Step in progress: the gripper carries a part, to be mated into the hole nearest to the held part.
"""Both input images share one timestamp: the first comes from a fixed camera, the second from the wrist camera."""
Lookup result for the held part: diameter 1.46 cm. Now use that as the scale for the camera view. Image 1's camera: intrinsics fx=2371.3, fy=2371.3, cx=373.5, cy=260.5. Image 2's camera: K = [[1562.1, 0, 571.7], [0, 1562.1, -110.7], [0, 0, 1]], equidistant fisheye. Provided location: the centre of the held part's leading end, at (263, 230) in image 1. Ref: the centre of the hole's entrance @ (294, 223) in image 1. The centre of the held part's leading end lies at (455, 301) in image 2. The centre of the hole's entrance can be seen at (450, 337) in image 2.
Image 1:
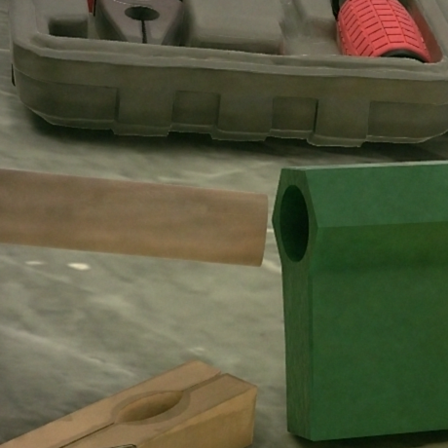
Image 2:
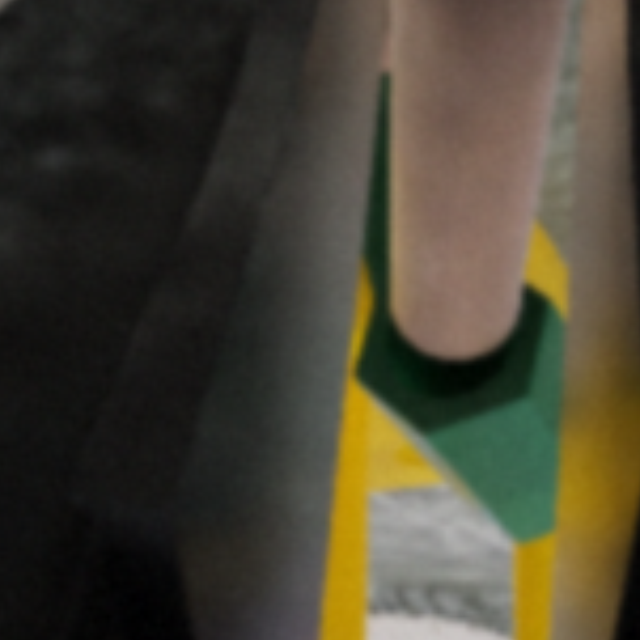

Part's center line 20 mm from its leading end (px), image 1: (163, 221)
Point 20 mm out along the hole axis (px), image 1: (198, 228)
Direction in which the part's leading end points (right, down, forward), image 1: [0.99, 0.09, 0.12]
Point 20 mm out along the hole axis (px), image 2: (396, 261)
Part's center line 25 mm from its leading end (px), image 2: (463, 198)
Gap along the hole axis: 5.4 mm
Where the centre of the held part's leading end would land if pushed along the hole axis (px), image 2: (468, 320)
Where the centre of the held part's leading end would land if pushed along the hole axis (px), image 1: (289, 229)

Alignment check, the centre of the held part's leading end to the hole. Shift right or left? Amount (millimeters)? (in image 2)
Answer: 2.1 mm left

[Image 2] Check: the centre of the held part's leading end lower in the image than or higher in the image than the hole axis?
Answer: Higher

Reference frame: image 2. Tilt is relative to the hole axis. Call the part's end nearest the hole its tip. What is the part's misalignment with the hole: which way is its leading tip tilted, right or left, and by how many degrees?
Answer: Left, 18 degrees

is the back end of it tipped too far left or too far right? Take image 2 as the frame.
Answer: right

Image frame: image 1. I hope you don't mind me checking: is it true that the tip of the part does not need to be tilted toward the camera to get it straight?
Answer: Yes

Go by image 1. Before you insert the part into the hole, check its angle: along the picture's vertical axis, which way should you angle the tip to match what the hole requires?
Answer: Up

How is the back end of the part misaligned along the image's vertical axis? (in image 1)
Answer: Tilted up
